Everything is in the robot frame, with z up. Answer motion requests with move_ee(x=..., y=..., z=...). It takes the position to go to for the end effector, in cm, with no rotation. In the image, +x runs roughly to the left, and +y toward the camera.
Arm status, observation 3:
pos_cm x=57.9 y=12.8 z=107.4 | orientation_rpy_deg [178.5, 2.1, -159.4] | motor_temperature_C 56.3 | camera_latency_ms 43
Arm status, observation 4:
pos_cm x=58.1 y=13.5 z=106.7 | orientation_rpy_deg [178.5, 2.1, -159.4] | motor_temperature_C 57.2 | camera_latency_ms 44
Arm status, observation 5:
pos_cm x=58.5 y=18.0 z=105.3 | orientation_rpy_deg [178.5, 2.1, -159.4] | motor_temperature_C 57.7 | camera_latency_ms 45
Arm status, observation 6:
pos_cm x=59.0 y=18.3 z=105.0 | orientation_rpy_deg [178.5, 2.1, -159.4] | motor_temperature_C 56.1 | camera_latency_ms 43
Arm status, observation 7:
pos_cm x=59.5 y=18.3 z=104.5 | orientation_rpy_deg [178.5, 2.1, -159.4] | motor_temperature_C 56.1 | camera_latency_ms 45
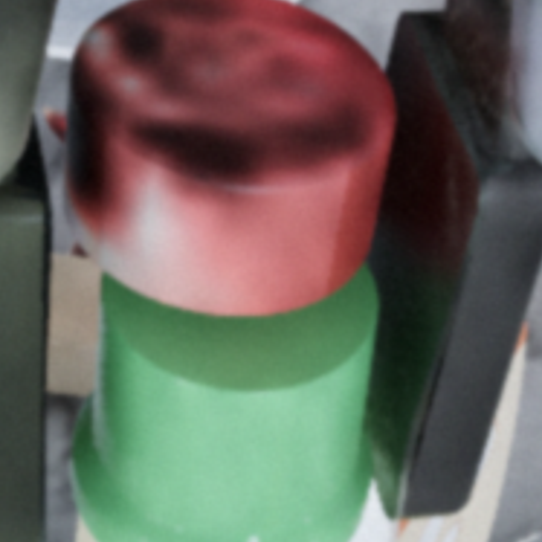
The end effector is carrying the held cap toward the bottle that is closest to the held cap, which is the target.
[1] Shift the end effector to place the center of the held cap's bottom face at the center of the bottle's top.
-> move_ee(x=59.2, y=19.0, z=104.4)
